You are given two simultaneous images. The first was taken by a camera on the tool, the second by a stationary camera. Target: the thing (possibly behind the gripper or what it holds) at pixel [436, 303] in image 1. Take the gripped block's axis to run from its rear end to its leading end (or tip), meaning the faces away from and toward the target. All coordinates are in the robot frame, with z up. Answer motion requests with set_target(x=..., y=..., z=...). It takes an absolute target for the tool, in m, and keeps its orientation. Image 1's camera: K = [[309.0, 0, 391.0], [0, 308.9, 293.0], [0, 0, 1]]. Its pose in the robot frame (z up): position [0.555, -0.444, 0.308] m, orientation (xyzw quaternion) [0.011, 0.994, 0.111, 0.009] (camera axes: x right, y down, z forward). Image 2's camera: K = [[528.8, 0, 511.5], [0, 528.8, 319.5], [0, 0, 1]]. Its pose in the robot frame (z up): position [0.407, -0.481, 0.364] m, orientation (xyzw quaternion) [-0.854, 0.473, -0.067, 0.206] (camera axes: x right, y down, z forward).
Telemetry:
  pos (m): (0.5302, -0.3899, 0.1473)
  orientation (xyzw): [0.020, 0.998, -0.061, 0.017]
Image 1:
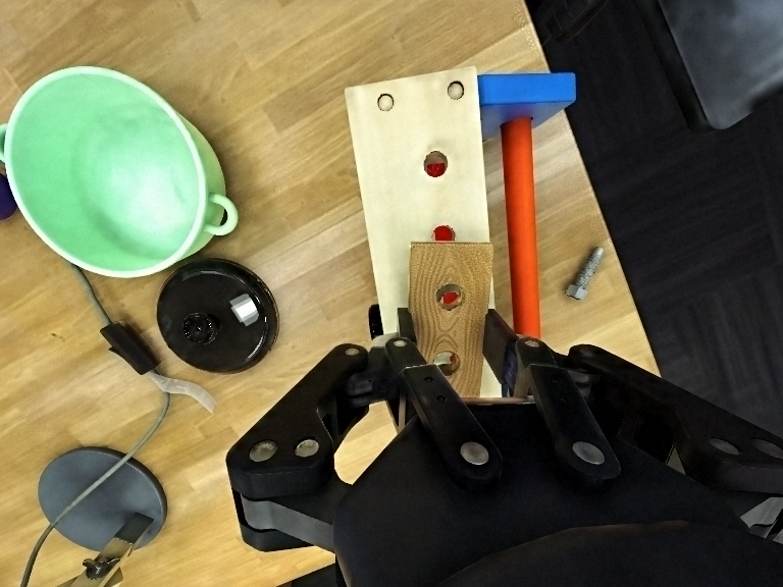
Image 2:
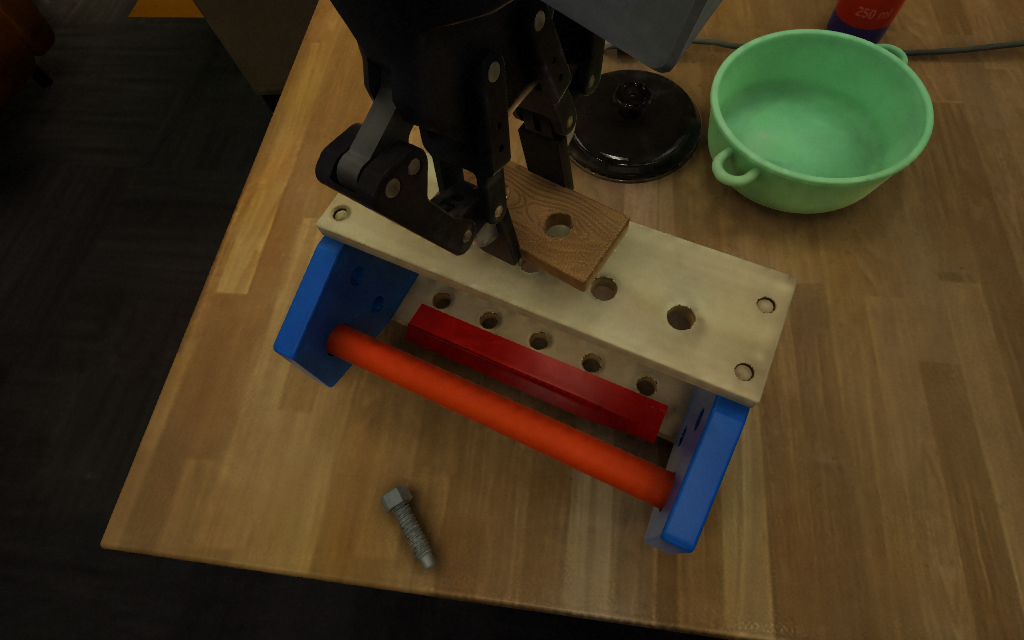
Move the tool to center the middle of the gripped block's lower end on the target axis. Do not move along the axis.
set_target(x=0.5311, y=-0.3952, z=0.1473)
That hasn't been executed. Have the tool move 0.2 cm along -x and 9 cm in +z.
set_target(x=0.5282, y=-0.3899, z=0.2373)
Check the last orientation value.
[0.020, 0.998, -0.061, 0.017]
